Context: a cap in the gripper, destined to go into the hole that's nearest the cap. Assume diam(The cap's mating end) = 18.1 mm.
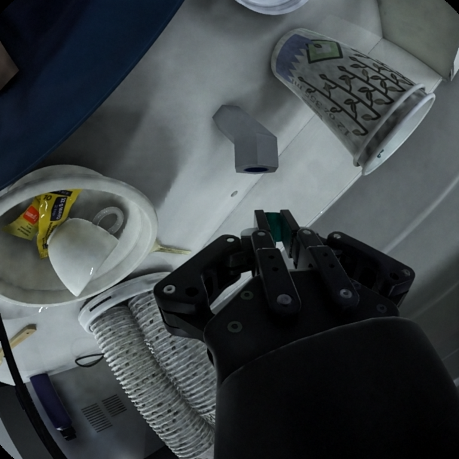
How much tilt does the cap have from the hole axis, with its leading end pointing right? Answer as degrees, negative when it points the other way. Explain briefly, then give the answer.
Leading end at [271, 212]
10 mm back along its center line: [271, 225]
If it were straight, that would be at [271, 225]
The difference has a component of 0.3 px left
At about 1.24 px/mm, that's 0.3 / 1.24 = 0.2 mm
Its tail end leans asin(0.2 / 10) = 1° that way, so its leading end points right
So: 1
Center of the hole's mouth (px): [256, 169]
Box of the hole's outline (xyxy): [244, 167, 267, 172]
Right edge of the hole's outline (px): [267, 169]
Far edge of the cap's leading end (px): [271, 212]
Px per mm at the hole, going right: 1.2
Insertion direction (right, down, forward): [-0.02, -1.00, -0.06]
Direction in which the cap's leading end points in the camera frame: [0.01, -1.00, -0.04]
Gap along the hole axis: 35.5 mm
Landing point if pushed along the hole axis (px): [270, 168]
